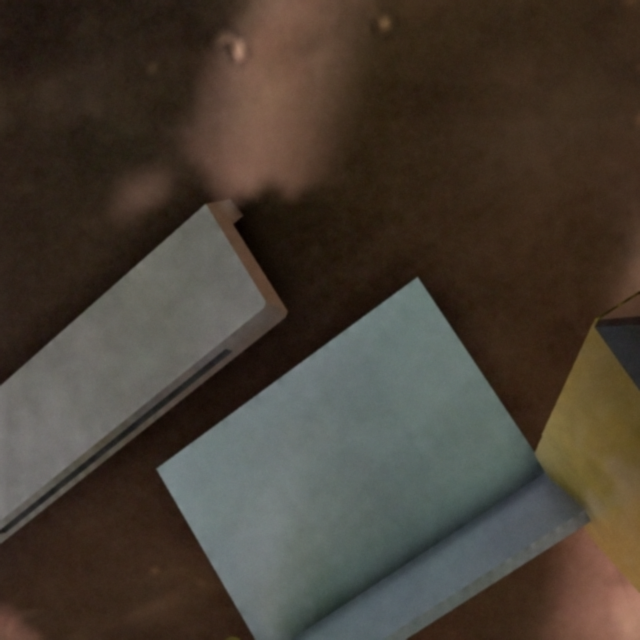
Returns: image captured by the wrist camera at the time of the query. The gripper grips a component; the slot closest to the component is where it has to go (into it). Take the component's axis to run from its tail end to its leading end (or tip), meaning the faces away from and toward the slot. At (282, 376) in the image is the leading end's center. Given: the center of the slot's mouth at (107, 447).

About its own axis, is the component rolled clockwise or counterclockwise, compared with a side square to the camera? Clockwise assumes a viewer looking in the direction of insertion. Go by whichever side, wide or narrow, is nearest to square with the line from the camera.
counterclockwise
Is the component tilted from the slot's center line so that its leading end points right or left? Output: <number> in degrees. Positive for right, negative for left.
-7.0
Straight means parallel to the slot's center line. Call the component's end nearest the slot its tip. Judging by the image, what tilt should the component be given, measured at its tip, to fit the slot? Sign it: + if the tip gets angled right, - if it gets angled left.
7.0°
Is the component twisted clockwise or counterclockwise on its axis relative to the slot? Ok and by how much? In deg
5.1 degrees clockwise
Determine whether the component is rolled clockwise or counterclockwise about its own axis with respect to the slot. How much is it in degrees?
5.1 degrees clockwise
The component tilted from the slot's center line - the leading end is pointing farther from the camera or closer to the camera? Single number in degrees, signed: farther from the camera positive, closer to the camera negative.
-14.0
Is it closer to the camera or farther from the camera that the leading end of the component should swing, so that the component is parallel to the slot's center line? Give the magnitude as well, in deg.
14.0 degrees farther
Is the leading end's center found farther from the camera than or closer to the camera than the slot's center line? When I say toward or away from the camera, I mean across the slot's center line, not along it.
closer
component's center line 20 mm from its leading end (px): (352, 475)
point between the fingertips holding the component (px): (406, 586)
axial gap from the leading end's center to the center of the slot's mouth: 6 mm
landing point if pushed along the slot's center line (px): (265, 345)
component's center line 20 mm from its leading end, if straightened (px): (344, 480)
